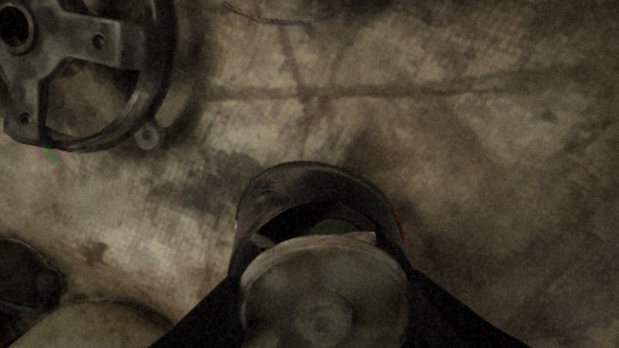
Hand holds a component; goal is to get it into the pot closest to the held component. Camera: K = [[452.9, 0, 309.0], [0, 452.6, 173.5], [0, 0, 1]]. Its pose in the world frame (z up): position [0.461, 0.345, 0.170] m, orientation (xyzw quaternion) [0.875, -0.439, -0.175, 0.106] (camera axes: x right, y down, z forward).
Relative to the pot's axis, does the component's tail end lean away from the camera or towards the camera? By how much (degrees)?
1 deg away

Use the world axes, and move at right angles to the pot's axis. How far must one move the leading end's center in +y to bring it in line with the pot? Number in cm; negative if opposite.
-0.82

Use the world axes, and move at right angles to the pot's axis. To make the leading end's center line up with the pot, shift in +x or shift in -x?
-x

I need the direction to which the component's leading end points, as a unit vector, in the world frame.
[-0.08, 0.24, -0.97]

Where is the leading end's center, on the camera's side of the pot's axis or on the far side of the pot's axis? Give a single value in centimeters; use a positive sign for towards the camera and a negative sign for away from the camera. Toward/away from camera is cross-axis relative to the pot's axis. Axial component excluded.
2.45

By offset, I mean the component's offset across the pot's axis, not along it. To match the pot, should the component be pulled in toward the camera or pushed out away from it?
Pushed out

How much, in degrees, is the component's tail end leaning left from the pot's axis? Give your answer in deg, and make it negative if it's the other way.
-15

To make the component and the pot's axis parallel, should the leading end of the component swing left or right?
right

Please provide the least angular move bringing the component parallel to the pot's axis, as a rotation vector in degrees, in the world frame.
[-14, -5, 0]
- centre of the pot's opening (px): [324, 295]
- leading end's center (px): [323, 303]
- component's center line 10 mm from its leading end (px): [325, 332]
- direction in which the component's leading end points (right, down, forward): [-0.03, -0.41, 0.91]
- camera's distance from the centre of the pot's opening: 16.4 cm
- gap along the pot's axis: 3.63 cm
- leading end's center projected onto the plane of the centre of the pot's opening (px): [343, 237]
